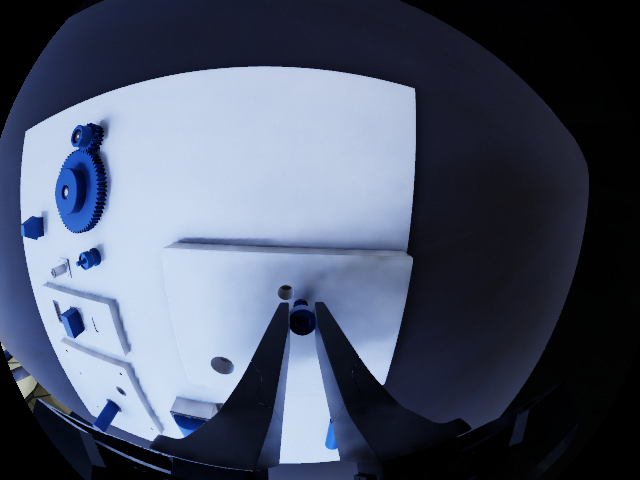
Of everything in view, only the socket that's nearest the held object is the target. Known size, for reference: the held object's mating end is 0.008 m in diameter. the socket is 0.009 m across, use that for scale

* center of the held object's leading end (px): (300, 305)
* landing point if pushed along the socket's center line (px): (300, 302)
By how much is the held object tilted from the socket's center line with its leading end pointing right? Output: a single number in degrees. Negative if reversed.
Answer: 1
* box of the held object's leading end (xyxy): [293, 298, 307, 312]
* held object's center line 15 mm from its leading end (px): (301, 313)
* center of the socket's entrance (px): (285, 292)
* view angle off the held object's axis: 16°
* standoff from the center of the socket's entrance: 3.5 mm
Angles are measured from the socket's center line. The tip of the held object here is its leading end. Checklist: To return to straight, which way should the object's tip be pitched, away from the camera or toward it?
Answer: The tip should be pitched 12° toward the camera.
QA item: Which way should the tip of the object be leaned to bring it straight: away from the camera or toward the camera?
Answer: The tip should be leaned 12° toward the camera.
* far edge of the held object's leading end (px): (300, 312)
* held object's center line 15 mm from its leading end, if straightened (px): (301, 319)
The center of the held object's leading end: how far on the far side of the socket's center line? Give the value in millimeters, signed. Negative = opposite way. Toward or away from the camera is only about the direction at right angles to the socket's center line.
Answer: 6.6
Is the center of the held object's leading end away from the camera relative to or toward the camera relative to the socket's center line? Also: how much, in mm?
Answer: 6.6 mm away
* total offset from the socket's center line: 10.3 mm
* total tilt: 12°
